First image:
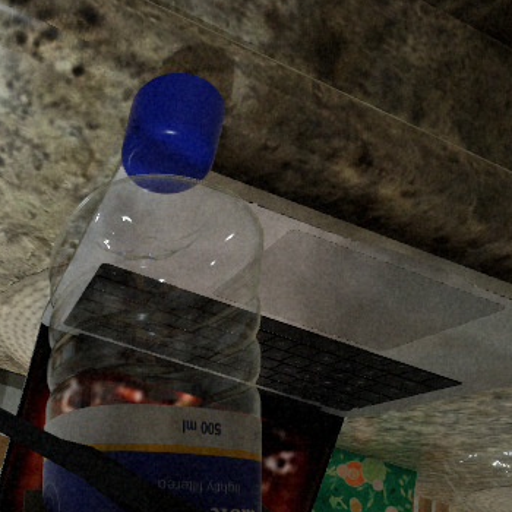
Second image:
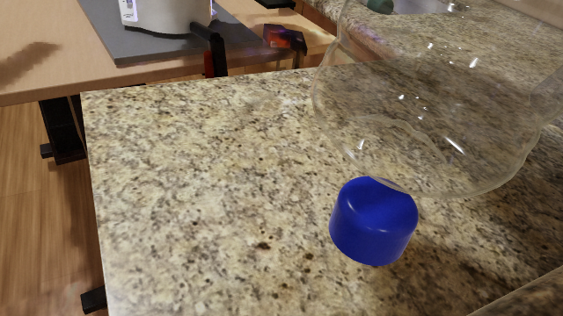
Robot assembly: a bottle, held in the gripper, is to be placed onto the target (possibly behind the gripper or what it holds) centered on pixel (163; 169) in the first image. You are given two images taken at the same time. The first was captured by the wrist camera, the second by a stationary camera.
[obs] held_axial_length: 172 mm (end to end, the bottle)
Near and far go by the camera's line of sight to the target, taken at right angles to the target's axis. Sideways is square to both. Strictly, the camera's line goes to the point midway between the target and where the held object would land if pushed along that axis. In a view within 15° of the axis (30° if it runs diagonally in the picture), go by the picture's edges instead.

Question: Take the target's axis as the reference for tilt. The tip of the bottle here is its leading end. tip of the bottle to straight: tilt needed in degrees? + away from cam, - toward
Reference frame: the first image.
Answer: +2°

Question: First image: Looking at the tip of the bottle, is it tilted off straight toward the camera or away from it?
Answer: Toward

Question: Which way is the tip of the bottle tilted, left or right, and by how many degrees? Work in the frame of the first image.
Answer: Left, 12 degrees

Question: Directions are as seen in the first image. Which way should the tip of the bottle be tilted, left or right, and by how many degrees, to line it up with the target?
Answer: Right, 12 degrees

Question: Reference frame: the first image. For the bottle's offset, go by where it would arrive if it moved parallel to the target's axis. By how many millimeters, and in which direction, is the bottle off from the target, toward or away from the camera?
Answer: 3.0 mm toward the camera

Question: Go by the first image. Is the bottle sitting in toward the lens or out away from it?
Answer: in

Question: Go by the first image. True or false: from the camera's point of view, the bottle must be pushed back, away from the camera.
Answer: True
